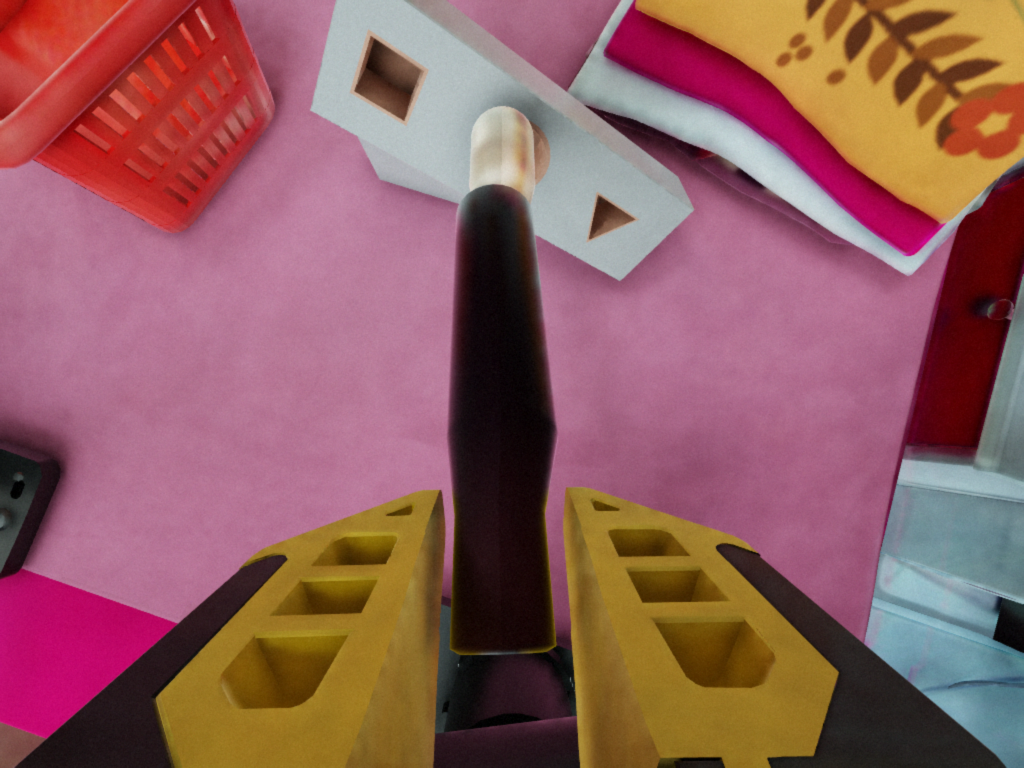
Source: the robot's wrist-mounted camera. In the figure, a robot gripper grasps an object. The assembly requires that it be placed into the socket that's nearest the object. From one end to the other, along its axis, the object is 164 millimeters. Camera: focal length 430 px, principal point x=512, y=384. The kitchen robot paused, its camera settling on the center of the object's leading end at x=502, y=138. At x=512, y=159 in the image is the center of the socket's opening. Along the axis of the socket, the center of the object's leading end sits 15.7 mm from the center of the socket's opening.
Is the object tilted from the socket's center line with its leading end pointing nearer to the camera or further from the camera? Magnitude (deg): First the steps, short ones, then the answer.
Leading end at x=502, y=138
50 mm back along its center line: x=506, y=218
If it were straight, that would be at x=504, y=213
The difference has a component of 4.5 px further from the camera
At about 2.96 px/mm, that's 4.5 / 2.96 = 1.5 mm
Its tail end leans asin(1.5 / 50) = 2° that way, so its leading end points nearer to the camera
=> 2° nearer

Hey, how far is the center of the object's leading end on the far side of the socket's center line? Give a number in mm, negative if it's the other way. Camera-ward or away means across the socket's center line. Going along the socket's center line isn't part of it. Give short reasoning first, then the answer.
Leading end at x=502, y=138, socket at x=512, y=159
Gap along the axis ≈ 15.7 mm
Pushed straight in, it lands at x=501, y=119
Its miss has a component of 39.7 px nearer to the camera
Scale that way ≈ 2.55 px/mm
Offset = 39.7 / 2.55 = 15.6 mm
=> -15.6

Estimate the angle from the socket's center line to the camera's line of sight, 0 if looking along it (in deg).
26

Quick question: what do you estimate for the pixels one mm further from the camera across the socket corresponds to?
2.4

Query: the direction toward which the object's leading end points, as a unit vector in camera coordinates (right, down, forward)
[-0.04, -0.82, 0.57]
